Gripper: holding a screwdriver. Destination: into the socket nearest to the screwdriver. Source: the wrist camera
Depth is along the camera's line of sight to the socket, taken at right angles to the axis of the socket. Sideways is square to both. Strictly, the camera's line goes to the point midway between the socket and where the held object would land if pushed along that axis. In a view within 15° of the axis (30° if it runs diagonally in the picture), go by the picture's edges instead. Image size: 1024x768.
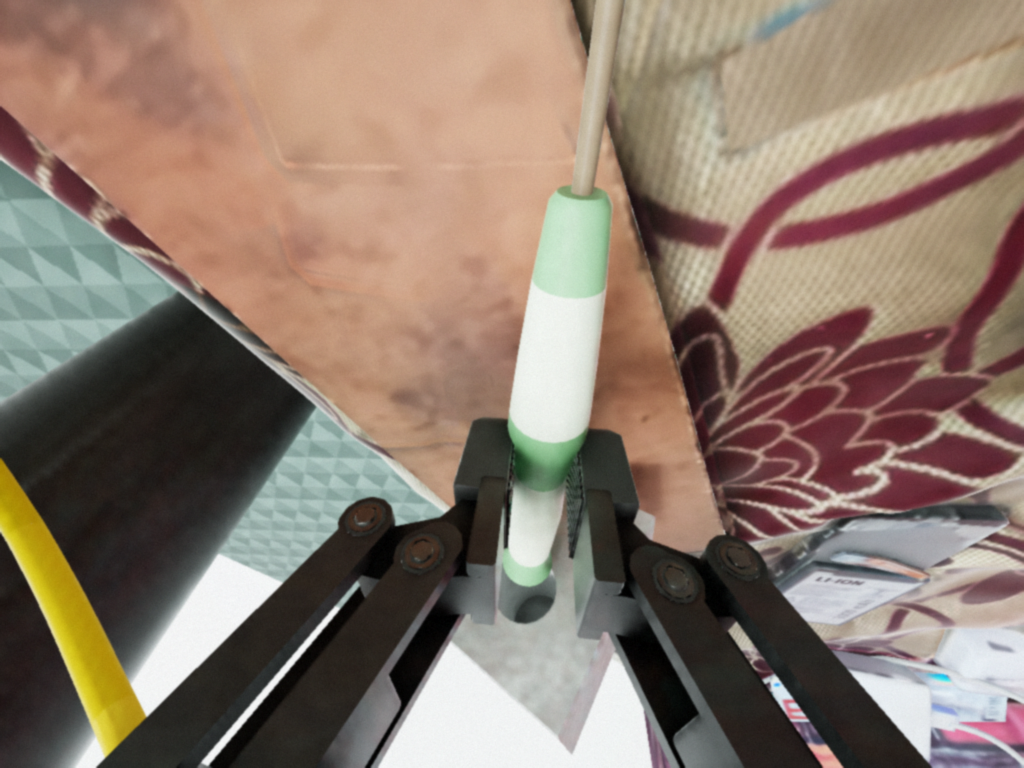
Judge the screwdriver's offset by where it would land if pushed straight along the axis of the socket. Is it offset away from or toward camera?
Away
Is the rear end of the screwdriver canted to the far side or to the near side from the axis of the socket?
Near side
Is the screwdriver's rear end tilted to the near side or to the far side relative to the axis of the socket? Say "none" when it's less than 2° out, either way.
Near side
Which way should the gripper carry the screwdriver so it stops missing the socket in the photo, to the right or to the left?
It should carry it to the left.
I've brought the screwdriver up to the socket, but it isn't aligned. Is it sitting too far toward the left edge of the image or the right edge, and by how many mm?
The right edge, 3.4 mm
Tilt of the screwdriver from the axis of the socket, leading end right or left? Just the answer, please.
Left
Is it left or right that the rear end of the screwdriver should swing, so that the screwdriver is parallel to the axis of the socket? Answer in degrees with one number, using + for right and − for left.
-11
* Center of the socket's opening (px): [524, 587]
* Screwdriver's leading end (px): [526, 561]
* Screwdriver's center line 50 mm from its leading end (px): [540, 468]
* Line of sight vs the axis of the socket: 22°
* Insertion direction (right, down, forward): [0.19, 0.74, 0.64]
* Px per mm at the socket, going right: 3.4
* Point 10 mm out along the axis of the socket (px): [518, 573]
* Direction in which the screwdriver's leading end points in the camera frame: [-0.03, 0.73, 0.69]
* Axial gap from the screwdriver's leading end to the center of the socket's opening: 2.9 mm
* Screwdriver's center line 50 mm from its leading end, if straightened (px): [489, 462]
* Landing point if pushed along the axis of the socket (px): [528, 565]
